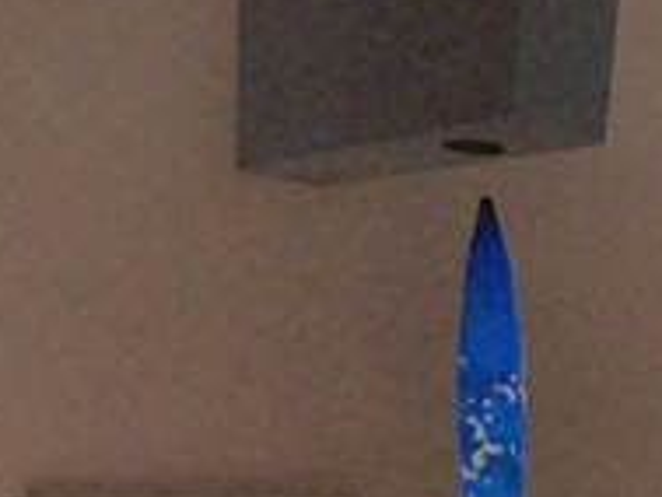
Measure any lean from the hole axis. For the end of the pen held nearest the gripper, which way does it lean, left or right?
right
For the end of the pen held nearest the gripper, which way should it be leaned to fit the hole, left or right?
left
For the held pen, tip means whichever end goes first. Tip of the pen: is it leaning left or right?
Left.
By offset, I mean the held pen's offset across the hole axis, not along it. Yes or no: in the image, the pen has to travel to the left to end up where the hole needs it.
Yes
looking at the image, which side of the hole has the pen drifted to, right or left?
right
